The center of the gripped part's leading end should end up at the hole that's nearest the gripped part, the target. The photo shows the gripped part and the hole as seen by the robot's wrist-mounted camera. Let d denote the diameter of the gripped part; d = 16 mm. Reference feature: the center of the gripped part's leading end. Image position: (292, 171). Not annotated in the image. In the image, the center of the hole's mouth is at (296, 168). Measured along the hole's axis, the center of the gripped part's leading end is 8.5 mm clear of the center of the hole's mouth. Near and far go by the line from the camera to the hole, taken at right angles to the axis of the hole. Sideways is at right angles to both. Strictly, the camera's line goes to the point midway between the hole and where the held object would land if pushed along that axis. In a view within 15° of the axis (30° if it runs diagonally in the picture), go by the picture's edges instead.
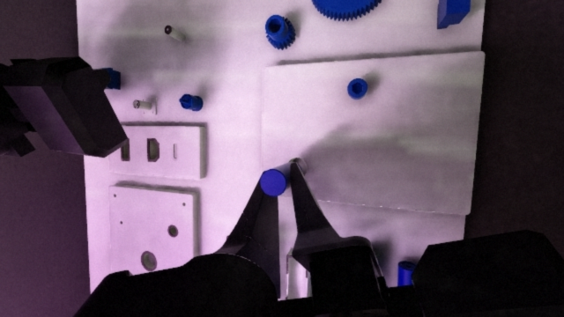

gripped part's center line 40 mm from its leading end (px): (277, 180)
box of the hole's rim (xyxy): [286, 157, 307, 178]
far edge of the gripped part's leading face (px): (283, 176)
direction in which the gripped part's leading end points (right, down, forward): [0.27, -0.08, 0.96]
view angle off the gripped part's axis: 15 degrees
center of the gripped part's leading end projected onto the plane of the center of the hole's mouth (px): (295, 170)
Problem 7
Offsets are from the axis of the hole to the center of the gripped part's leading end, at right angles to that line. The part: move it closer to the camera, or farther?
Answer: Closer
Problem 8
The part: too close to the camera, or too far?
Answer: Too far
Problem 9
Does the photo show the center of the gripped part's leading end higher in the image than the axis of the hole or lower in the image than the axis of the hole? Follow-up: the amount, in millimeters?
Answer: lower, 1.1 mm
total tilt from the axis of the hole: 2 degrees
